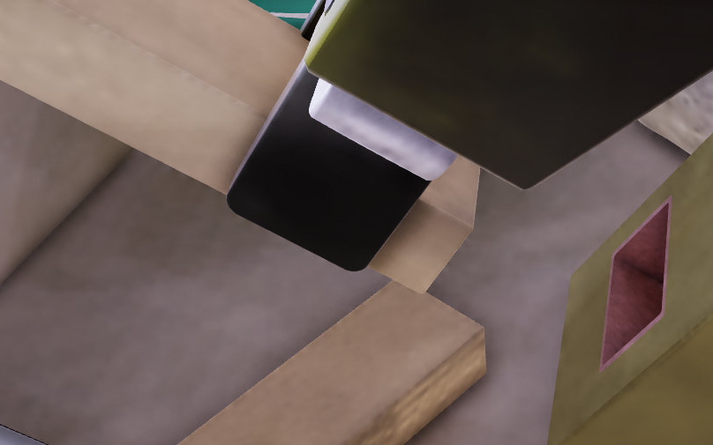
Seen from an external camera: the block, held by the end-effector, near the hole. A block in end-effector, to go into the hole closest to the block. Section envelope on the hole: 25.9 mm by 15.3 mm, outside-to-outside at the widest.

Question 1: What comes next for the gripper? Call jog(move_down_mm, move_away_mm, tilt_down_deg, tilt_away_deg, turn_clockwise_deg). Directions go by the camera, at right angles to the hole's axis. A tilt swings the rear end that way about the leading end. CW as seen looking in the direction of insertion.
jog(-4.6, 1.7, -1, 0, 8)
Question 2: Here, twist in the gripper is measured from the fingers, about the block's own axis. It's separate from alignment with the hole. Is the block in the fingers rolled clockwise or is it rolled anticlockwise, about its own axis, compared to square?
Anticlockwise
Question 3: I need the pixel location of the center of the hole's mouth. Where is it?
[636, 282]
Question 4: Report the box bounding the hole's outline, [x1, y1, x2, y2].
[602, 201, 668, 366]
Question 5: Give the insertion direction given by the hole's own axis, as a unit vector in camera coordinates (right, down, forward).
[0.83, 0.45, 0.34]
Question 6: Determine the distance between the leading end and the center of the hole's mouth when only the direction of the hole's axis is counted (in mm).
31.7 mm
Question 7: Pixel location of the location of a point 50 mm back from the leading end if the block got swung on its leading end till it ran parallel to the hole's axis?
[144, 37]
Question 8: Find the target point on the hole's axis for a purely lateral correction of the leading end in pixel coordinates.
[467, 185]
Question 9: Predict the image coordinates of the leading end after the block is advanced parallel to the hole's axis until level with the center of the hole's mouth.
[625, 309]
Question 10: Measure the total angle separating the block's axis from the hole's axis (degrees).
1 deg
